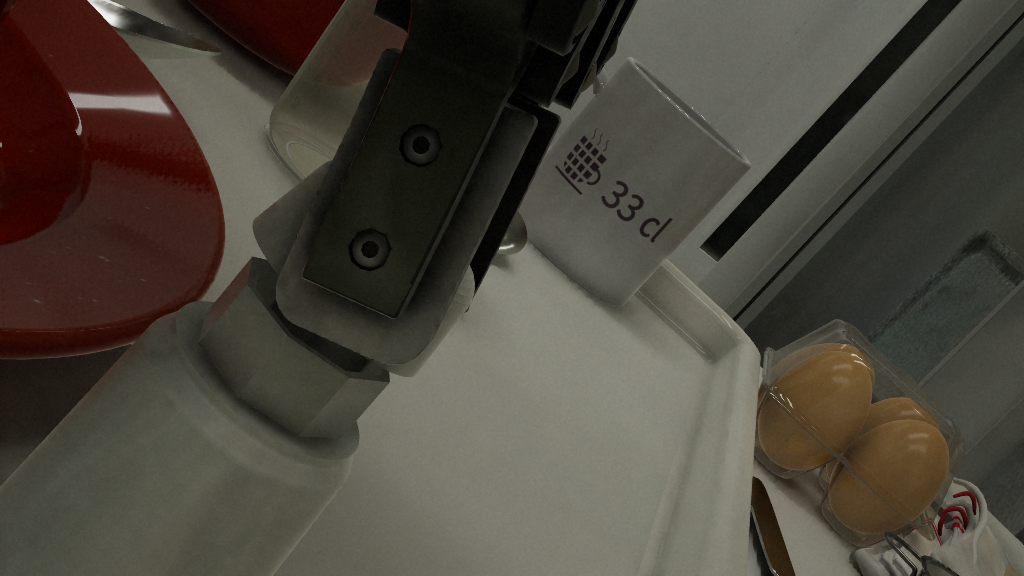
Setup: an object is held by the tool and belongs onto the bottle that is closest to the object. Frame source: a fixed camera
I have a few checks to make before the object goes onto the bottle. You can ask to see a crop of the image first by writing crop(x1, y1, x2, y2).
crop(220, 220, 510, 510)
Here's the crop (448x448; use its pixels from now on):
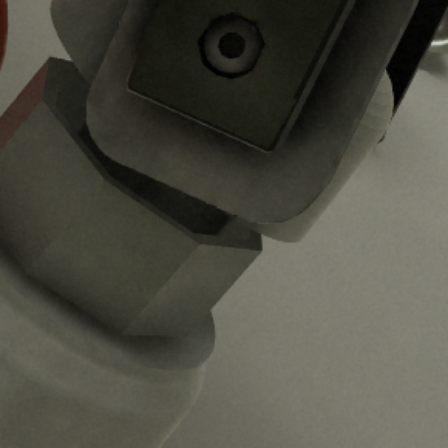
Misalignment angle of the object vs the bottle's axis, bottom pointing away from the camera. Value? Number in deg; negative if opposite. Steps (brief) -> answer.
If it were straight, the object would be seen about 71° from end-on
It's seen about 75° from end-on
Its top leans 75 - 71 = 4° away from the camera, so its bottom points toward the camera
Answer: -4
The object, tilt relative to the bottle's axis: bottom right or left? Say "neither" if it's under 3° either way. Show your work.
Bottom at (181, 116)
10 mm back along its center line: (255, 41)
If it were straight, that would be at (248, 38)
The difference has a component of 7.8 px right
At about 10.85 px/mm, that's 7.8 / 10.85 = 0.7 mm
Its top leans asin(0.7 / 10) = 4° that way, so its bottom points left
Answer: left
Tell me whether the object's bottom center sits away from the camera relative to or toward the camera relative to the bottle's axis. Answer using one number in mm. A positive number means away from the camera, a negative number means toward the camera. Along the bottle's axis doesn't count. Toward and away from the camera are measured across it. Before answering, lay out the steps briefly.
Bottom at (181, 116), bottle at (155, 153)
Gap along the axis ≈ 2.9 mm
Pushed straight on, it lands at (163, 138)
Its miss has a component of 15.9 px away from the camera
Scale that way ≈ 3.68 px/mm
Offset = 15.9 / 3.68 = 4.3 mm
Answer: 4.3
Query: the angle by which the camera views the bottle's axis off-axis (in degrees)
70
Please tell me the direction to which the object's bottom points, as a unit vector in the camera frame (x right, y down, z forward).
[-0.70, 0.69, 0.16]
